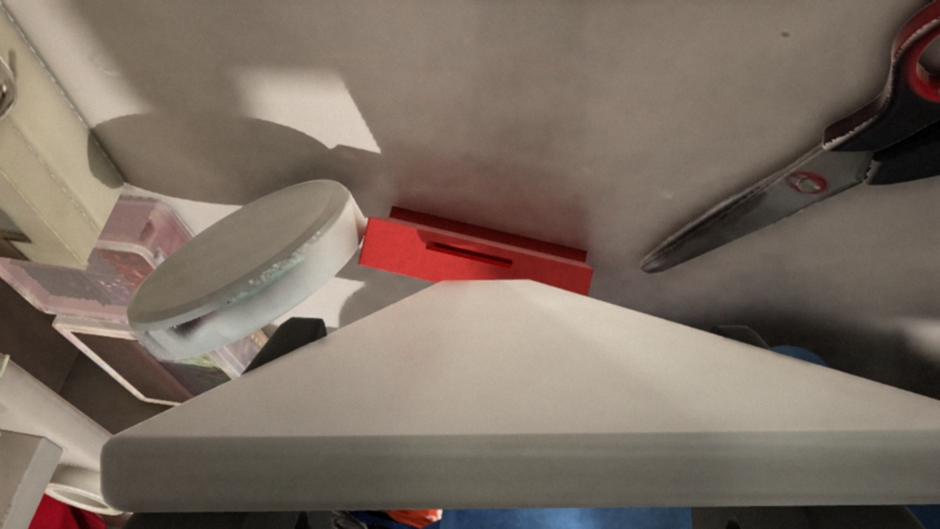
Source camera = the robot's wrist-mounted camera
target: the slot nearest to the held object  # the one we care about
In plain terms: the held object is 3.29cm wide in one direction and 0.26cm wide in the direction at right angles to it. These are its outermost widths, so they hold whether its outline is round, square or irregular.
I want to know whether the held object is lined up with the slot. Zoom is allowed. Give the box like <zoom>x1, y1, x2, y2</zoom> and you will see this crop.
<zoom>360, 160, 590, 390</zoom>
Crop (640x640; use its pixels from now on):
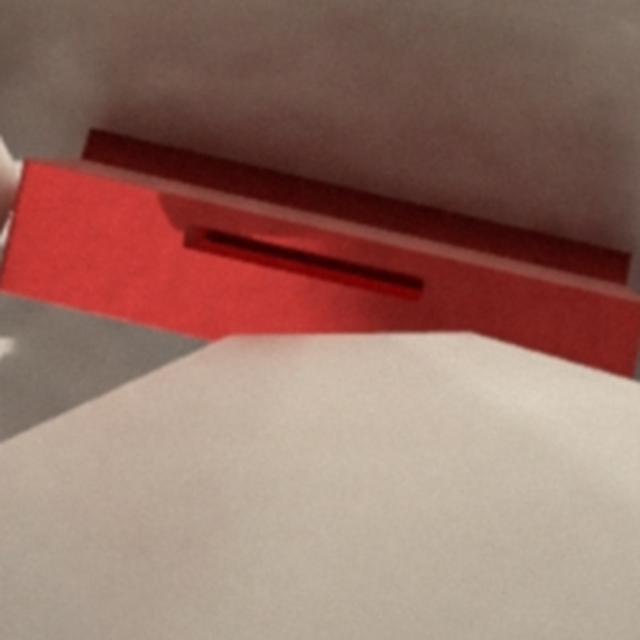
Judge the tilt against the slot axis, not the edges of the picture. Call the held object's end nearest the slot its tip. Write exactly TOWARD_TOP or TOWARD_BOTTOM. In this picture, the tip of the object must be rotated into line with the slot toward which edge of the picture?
TOWARD_TOP
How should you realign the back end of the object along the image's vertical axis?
Tilt it down
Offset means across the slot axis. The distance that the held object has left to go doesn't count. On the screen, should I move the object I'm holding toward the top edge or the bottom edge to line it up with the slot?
top
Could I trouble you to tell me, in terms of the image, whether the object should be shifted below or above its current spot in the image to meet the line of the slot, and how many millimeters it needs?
Above, 10 mm
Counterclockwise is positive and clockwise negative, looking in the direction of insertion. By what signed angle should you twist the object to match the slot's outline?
-14°
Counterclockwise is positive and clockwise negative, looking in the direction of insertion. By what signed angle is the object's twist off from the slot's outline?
+14°
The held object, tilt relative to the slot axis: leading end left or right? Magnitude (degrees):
3° left
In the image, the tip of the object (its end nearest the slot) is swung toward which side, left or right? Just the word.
left
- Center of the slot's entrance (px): (302, 263)
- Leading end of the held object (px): (350, 343)
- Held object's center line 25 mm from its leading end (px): (352, 347)
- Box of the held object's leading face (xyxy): [226, 332, 475, 354]
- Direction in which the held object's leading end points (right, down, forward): [0.01, 0.00, 1.00]
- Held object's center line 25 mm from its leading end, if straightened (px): (341, 358)
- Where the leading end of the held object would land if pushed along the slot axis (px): (354, 337)
